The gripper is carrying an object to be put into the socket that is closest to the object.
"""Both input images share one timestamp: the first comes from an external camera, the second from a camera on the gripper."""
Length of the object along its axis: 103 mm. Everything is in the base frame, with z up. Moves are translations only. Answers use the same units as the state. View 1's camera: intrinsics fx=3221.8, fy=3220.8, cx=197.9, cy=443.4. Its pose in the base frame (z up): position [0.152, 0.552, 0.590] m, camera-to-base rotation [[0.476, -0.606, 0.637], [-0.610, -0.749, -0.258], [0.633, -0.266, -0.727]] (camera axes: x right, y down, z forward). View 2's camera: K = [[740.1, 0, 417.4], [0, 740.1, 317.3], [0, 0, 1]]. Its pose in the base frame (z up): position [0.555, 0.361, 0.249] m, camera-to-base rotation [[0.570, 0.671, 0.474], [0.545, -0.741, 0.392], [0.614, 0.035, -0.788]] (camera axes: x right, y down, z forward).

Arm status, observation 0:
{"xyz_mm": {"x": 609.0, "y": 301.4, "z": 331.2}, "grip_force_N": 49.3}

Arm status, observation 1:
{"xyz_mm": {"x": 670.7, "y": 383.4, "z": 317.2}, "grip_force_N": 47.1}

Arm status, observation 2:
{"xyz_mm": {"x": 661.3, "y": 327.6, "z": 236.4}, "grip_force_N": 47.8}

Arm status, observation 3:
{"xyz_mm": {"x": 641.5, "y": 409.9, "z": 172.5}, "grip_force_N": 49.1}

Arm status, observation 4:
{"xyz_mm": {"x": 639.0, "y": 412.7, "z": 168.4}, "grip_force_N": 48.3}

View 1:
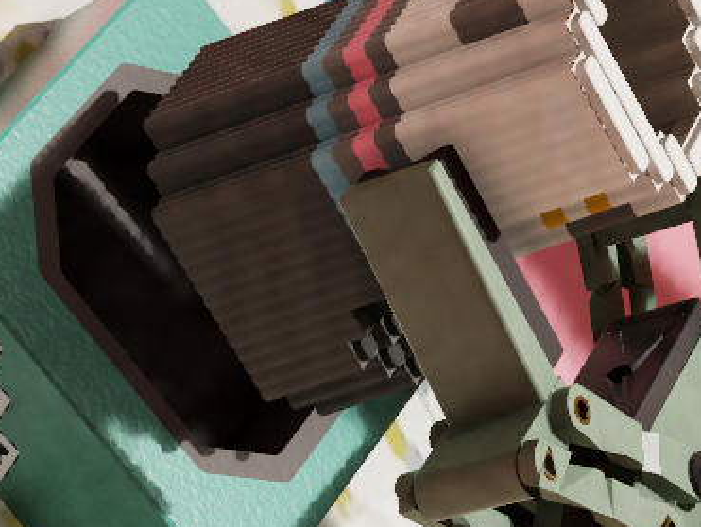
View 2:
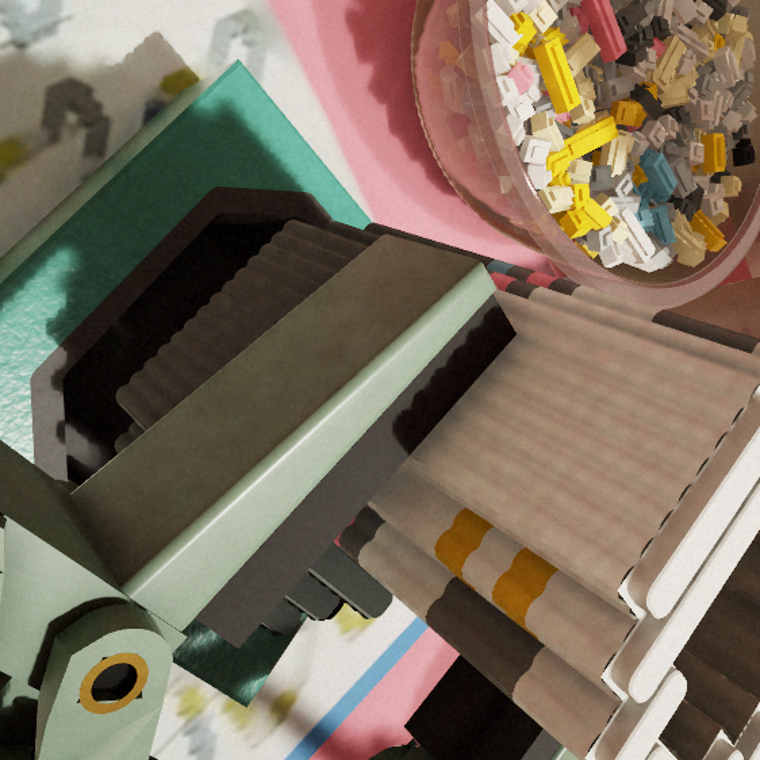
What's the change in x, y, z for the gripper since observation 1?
{"x": -31.7, "y": 29.3, "z": -148.8}
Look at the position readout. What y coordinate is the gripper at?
412.7 mm
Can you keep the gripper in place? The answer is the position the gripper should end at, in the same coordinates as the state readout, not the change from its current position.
{"x": 639.0, "y": 412.7, "z": 168.4}
